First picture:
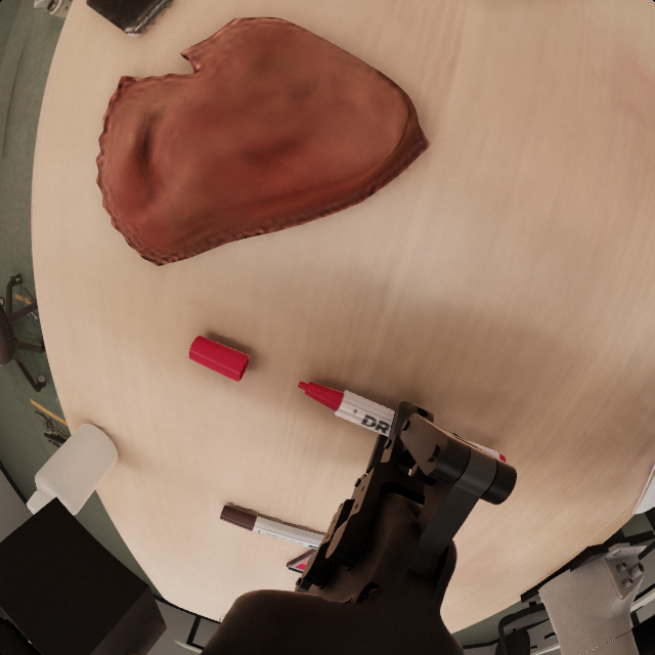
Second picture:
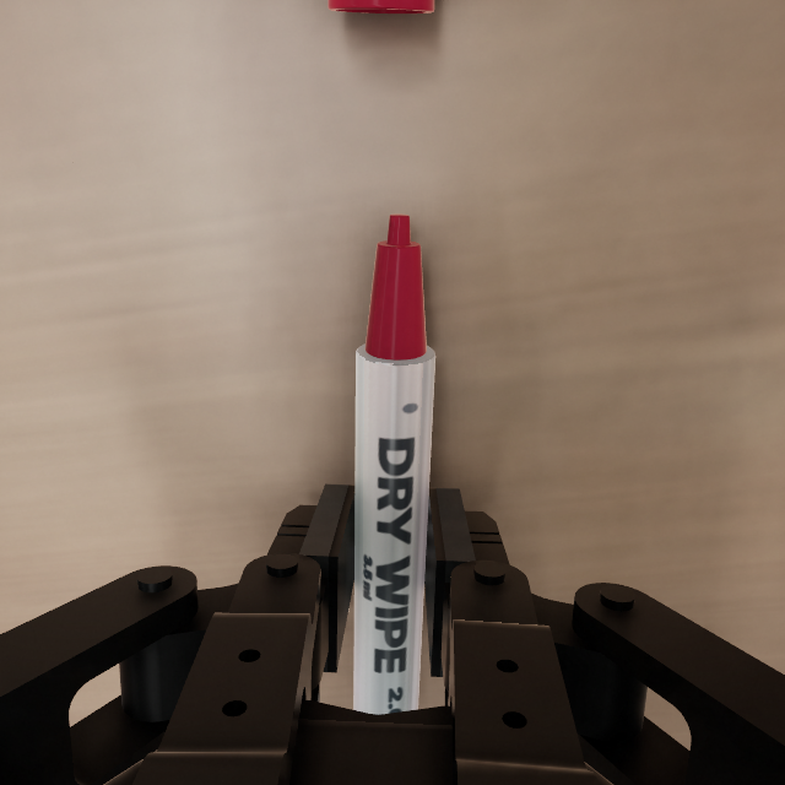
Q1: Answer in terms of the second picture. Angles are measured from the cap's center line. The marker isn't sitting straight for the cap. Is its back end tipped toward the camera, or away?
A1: Toward
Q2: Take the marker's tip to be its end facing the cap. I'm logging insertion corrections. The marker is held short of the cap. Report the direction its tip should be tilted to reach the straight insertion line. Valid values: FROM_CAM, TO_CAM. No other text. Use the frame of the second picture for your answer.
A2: TO_CAM
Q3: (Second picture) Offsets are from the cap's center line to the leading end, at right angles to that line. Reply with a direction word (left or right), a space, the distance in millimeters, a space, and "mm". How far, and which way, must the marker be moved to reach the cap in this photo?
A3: left 3.7 mm
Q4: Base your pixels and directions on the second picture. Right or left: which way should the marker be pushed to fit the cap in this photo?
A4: It should be pushed to the left.
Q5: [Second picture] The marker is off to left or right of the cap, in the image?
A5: Right
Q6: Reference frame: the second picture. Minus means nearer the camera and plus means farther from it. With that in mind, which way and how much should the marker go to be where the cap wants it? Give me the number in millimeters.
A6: -2.0 mm
